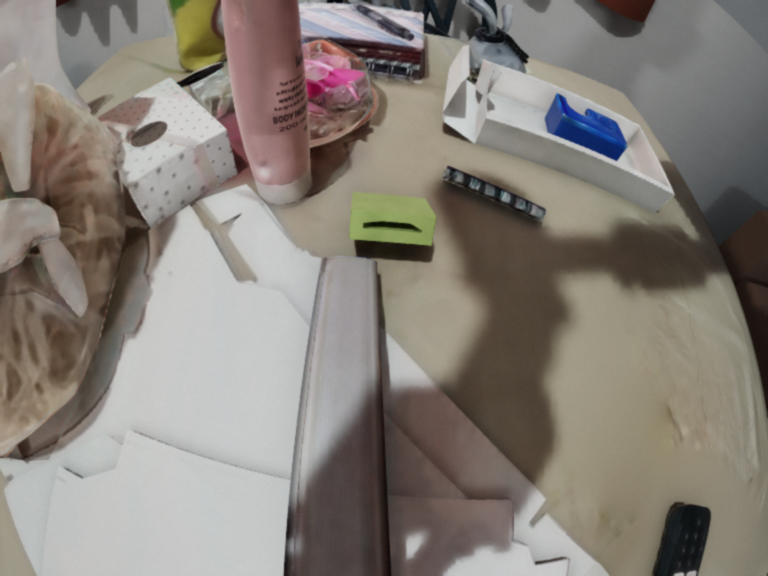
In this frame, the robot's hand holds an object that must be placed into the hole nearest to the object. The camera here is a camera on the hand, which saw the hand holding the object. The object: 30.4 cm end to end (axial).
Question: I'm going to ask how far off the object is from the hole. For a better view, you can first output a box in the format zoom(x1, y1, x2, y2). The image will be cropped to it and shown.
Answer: zoom(170, 170, 440, 440)
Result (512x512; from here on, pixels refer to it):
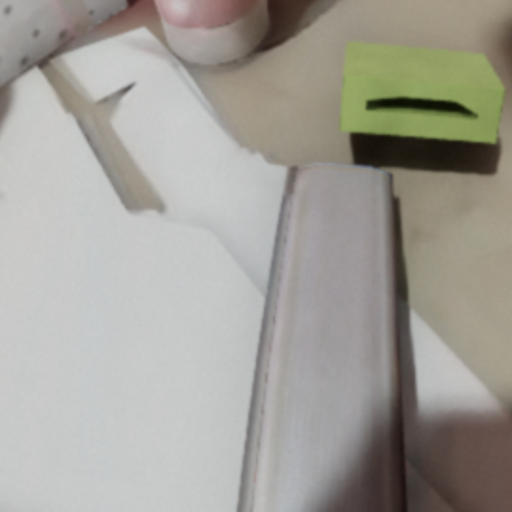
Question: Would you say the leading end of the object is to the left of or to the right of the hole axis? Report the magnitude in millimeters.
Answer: left, 25.2 mm
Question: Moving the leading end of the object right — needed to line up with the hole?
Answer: yes
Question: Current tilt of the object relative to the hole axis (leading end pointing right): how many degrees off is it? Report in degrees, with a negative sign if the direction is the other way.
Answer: 2
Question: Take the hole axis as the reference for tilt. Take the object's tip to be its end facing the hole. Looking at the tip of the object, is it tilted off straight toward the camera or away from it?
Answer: Toward
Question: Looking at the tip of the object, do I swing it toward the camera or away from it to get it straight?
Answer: Away
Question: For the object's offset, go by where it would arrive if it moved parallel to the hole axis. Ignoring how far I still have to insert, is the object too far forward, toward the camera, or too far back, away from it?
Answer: It's too far back.
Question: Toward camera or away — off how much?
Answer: 16.4 mm away from the camera.
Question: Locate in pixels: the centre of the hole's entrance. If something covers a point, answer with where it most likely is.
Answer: (423, 106)
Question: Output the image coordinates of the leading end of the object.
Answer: (340, 168)
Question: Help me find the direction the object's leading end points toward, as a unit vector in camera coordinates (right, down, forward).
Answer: [-0.04, -0.64, 0.77]
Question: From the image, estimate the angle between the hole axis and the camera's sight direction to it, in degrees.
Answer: 21°
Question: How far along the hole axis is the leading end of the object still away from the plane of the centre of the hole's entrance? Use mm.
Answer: 3.6 mm
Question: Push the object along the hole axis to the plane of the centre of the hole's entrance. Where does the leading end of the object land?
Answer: (340, 163)
